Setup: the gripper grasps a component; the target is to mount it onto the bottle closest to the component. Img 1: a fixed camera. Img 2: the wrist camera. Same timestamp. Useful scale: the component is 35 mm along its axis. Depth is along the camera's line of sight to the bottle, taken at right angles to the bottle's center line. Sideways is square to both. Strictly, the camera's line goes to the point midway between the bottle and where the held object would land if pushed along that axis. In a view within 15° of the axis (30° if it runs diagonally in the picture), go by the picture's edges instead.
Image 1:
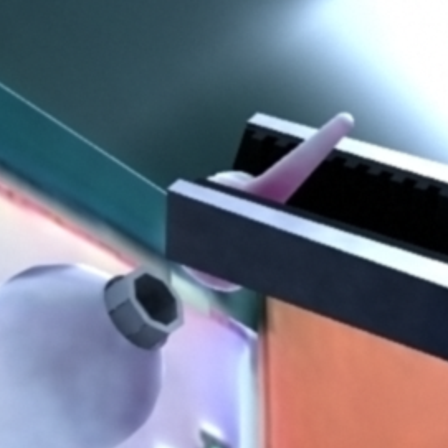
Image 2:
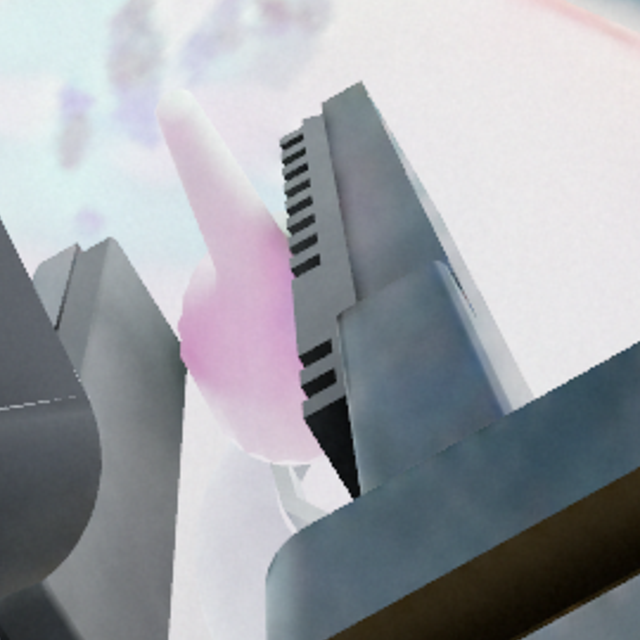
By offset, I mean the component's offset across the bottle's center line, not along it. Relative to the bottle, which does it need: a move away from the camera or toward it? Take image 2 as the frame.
toward
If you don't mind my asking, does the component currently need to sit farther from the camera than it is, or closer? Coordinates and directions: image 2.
closer
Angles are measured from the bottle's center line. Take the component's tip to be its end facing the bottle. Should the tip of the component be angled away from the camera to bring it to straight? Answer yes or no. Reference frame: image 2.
yes
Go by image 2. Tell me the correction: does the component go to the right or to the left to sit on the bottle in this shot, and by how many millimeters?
To the left, 0.9 millimeters
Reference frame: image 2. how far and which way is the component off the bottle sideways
0.9 mm right
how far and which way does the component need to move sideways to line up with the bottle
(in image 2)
0.9 mm left
